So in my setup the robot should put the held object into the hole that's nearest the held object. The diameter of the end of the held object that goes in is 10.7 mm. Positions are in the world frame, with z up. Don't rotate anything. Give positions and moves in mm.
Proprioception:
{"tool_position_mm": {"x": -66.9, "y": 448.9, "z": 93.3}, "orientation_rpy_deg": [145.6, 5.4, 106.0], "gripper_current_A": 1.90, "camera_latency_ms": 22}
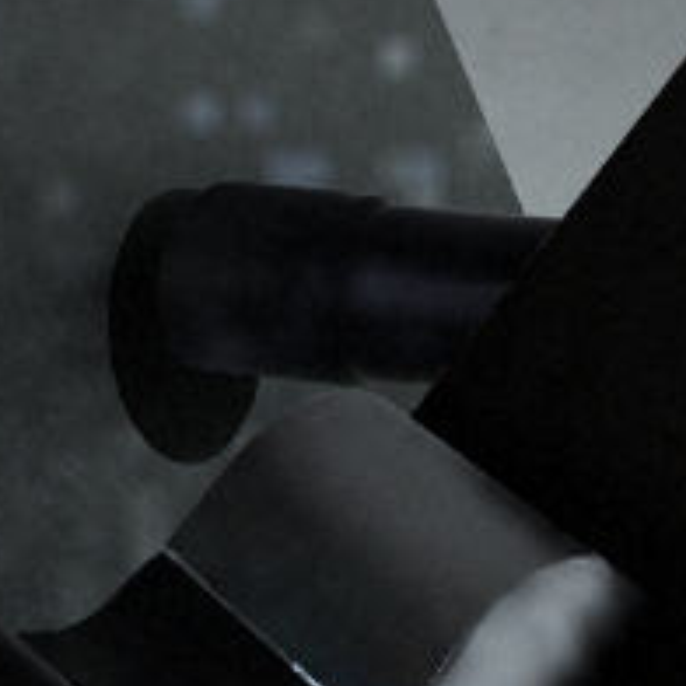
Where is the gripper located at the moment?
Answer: {"x": -66.9, "y": 448.9, "z": 93.3}
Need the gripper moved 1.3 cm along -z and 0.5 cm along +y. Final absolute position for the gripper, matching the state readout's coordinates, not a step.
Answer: {"x": -66.9, "y": 453.9, "z": 80.3}
